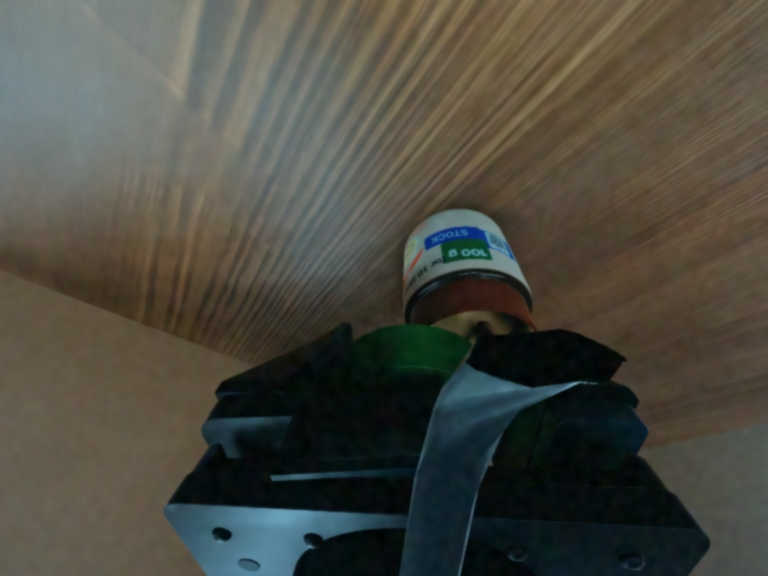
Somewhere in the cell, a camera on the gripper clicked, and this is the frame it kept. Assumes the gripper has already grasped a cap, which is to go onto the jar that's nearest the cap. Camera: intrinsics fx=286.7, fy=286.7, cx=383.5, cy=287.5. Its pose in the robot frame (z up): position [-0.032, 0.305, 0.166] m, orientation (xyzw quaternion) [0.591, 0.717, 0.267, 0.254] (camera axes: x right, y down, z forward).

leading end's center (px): (411,374)
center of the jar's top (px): (473,349)
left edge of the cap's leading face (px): (344,378)
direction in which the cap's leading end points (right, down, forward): [0.07, -0.62, 0.78]
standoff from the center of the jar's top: 10.3 mm
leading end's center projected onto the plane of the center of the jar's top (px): (411,355)
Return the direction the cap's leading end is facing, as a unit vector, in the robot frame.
[0.08, 0.04, -1.00]
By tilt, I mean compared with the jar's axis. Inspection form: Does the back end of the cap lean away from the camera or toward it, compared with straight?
The back end leans 5° toward the camera.
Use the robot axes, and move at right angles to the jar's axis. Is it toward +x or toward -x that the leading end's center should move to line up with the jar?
-x
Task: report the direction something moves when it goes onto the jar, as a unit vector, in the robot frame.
[0.00, 0.00, -1.00]
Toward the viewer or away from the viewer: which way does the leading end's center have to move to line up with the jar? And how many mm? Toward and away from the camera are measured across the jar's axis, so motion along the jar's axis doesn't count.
toward, 1.1 mm
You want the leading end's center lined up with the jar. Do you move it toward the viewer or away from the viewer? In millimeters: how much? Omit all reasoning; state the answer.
toward, 1.1 mm
